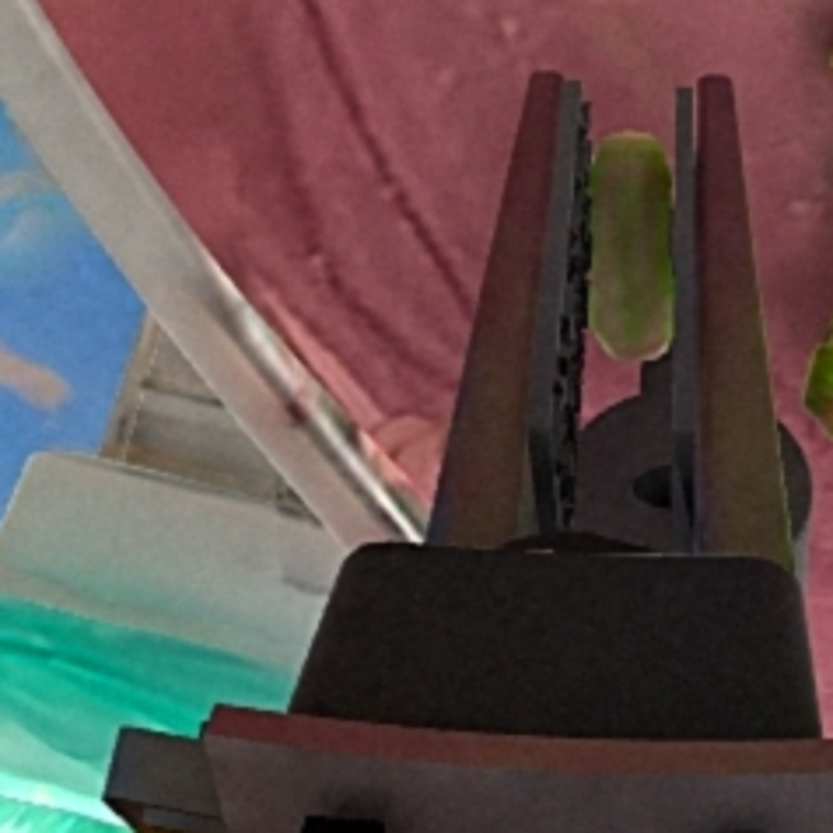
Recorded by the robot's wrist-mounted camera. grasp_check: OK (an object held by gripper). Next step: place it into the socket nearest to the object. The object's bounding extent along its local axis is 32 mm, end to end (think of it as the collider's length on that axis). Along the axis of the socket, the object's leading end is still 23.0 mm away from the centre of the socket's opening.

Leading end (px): (636,348)
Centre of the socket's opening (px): (682,486)
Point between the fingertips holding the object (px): (631,154)
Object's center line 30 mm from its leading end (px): (619,154)
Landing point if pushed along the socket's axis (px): (646,444)
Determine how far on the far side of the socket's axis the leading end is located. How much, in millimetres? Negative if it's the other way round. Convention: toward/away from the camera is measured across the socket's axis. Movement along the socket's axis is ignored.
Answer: +8
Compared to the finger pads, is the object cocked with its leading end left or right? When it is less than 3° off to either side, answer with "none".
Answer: Right
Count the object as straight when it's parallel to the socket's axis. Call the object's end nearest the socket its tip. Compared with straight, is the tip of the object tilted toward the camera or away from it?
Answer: The tip is tilted 12.8° toward the camera.
